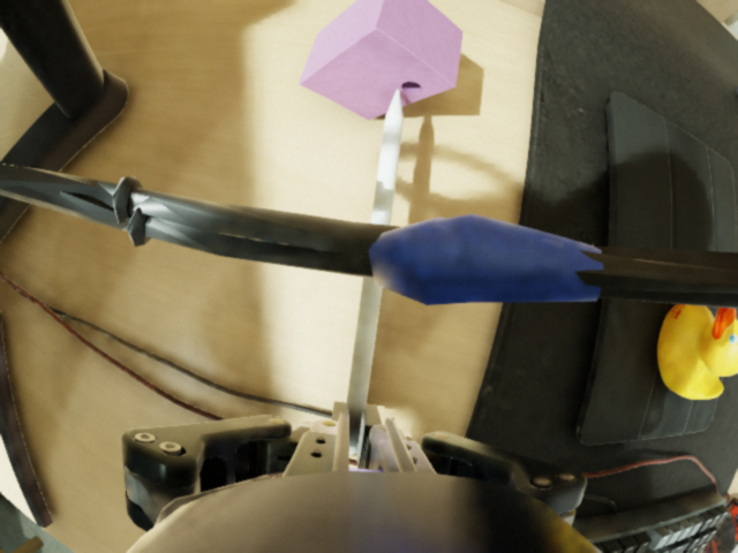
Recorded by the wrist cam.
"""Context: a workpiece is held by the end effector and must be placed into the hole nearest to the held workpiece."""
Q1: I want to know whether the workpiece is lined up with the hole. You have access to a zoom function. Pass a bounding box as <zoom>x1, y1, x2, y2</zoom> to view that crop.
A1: <zoom>340, 40, 460, 160</zoom>
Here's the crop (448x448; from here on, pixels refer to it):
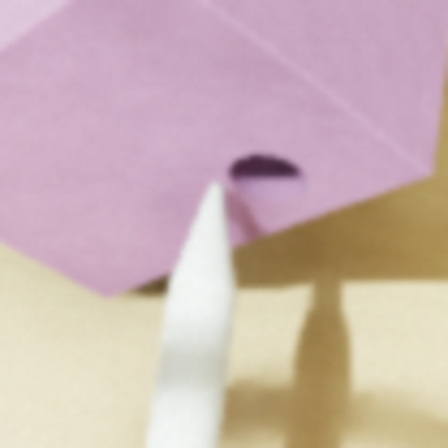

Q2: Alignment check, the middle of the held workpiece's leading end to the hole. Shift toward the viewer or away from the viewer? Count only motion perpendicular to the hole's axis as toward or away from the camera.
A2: Toward

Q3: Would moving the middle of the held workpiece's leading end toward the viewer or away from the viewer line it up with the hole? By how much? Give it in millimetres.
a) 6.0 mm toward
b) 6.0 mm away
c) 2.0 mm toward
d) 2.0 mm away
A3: c

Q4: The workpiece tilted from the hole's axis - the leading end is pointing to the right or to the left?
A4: Left

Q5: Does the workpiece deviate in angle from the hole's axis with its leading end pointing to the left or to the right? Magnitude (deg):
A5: Left, 4 degrees

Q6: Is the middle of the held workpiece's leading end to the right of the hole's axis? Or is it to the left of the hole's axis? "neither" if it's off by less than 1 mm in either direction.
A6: Left

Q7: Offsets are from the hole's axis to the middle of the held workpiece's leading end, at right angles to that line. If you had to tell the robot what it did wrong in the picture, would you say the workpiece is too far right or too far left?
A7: I'd say it's too far left.

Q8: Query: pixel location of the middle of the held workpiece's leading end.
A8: (216, 185)

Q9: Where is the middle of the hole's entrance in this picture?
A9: (268, 178)

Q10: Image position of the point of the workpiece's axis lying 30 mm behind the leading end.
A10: (190, 380)

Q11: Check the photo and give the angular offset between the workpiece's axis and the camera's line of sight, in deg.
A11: 57 degrees

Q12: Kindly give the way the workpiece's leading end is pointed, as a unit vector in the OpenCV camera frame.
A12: [0.13, -0.99, 0.03]

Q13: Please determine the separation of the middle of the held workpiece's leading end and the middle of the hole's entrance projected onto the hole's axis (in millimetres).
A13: 1.6 mm

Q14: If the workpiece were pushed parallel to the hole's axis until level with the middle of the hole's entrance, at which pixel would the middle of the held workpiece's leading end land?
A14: (218, 176)

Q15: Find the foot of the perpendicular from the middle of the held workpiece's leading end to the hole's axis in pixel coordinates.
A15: (266, 187)

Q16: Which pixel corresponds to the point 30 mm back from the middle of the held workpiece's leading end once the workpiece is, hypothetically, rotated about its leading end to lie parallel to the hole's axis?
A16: (173, 375)
